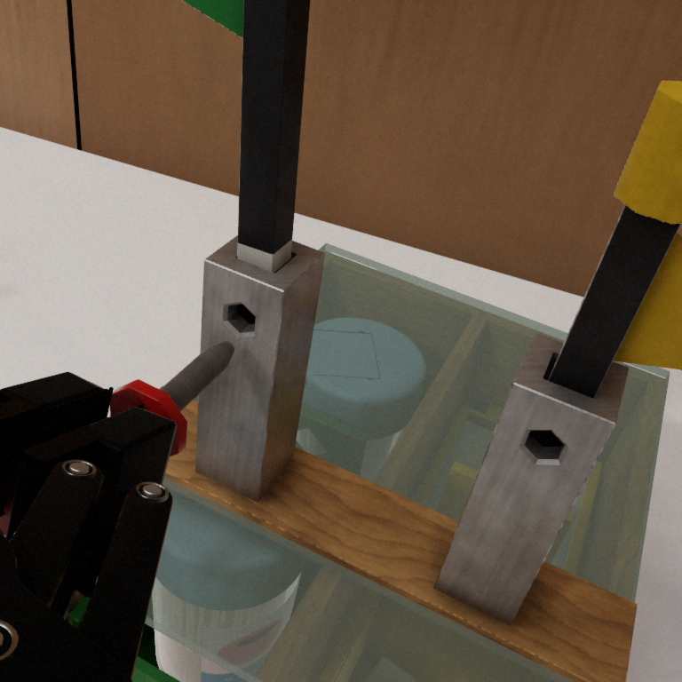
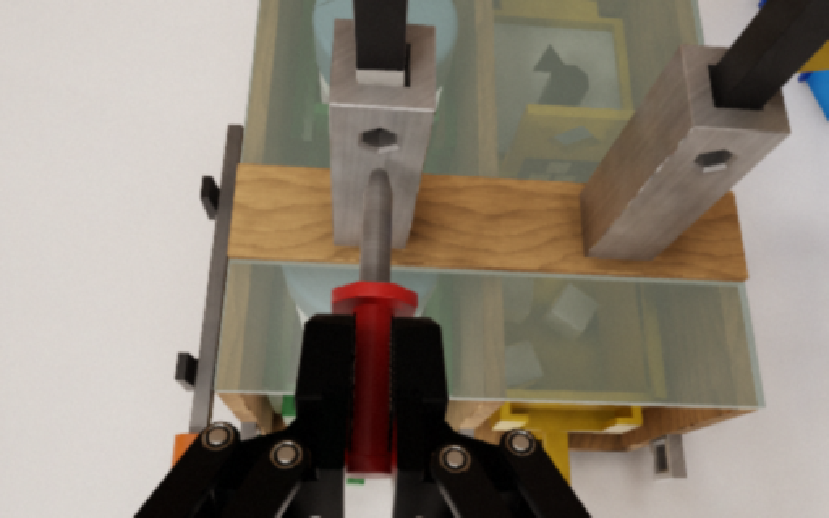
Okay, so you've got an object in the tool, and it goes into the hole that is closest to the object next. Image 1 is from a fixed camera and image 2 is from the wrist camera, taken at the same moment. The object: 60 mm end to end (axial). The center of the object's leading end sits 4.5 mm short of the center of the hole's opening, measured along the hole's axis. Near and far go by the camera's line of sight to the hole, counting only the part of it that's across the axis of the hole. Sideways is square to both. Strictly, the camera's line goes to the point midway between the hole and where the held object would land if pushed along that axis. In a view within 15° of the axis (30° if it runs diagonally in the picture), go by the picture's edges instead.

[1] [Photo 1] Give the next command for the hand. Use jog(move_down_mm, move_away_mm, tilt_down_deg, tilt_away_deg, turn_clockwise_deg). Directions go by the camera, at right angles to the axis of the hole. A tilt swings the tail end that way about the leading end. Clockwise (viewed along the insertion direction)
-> jog(-2.8, -3.8, 1, 0, 0)
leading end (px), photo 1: [228, 347]
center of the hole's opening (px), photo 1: [239, 320]
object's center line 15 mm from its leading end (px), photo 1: [189, 383]
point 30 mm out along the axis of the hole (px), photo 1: [156, 394]
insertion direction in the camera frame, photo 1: [0.42, -0.50, 0.76]
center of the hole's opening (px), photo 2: [379, 140]
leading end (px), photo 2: [379, 171]
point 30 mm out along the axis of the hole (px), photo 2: [374, 280]
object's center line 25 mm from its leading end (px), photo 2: [374, 286]
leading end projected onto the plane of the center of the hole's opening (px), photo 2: [379, 152]
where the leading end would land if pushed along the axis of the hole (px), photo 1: [239, 337]
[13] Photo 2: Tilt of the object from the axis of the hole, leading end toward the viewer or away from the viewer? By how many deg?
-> away, 1 deg
